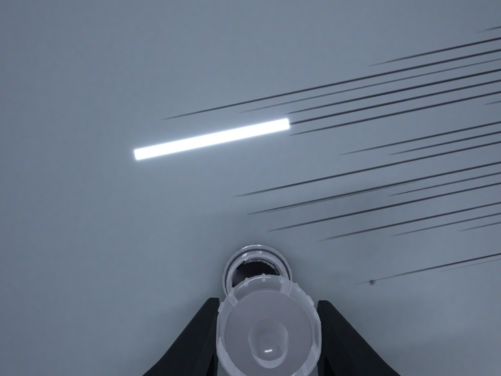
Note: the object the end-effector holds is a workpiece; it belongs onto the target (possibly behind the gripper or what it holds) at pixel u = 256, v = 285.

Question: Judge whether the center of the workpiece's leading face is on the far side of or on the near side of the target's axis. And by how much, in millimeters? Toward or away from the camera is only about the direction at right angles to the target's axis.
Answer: Far side, 1.5 mm

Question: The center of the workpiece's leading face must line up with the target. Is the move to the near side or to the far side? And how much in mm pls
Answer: Near side, 1.5 mm

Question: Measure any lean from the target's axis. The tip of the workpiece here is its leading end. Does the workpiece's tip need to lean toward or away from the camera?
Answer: It needs to lean toward the camera.

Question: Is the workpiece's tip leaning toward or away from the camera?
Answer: It's leaning away from the camera.

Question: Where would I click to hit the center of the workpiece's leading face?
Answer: (267, 324)

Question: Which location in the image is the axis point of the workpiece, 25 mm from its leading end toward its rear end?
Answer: (270, 357)

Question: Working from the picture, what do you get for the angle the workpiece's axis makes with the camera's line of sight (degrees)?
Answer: 17°

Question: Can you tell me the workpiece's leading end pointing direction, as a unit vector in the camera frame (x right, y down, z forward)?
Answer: [0.02, 0.07, 1.00]

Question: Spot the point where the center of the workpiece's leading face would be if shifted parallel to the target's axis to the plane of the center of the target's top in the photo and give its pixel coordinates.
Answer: (262, 288)

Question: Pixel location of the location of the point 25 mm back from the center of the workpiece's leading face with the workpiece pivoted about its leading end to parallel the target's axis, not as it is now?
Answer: (272, 368)

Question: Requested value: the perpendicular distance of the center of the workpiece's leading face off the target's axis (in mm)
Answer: 2.9 mm
